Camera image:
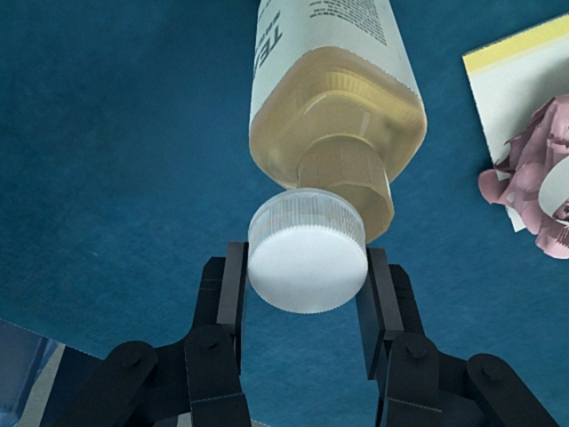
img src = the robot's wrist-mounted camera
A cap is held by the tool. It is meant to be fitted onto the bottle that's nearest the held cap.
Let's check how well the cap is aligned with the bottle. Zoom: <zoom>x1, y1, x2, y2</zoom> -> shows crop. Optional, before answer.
<zoom>120, 70, 460, 410</zoom>
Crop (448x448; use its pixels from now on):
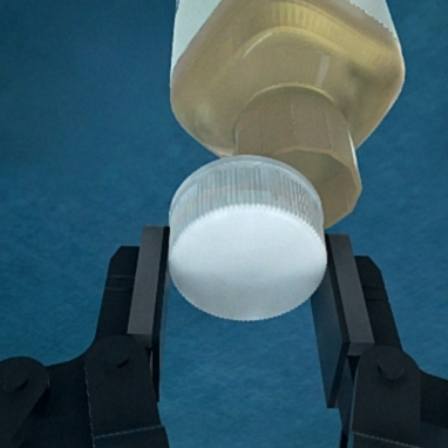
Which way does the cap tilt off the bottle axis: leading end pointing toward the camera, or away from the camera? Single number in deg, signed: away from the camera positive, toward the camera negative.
+8.6
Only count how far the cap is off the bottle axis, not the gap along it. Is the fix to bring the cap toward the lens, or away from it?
Toward the lens, 1 mm.
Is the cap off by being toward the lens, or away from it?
Away from the lens, 1 mm.
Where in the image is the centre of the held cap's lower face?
(245, 217)
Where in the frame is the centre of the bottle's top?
(297, 193)
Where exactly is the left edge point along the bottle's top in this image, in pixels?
(234, 197)
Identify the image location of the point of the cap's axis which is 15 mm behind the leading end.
(247, 258)
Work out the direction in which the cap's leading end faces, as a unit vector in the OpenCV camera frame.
[0.01, -0.59, 0.80]
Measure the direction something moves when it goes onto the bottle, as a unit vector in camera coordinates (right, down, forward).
[0.00, -0.71, 0.71]
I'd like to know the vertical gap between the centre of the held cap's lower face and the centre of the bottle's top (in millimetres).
6 mm
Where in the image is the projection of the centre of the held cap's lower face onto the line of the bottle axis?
(299, 211)
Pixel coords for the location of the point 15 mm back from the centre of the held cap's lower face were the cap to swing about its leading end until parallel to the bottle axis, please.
(247, 265)
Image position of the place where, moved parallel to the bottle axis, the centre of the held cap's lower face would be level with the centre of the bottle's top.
(244, 199)
